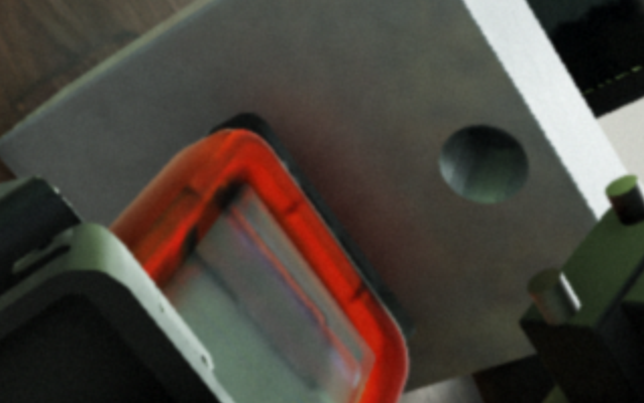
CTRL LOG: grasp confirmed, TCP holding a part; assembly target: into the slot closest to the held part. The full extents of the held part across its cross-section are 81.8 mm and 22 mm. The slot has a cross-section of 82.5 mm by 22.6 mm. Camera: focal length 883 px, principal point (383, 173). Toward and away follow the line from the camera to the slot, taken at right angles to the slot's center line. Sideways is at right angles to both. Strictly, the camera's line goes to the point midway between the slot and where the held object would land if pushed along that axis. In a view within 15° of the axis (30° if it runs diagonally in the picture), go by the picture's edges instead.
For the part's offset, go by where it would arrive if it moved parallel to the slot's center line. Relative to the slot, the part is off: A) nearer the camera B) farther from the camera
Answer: A

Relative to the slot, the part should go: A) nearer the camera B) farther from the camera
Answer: B
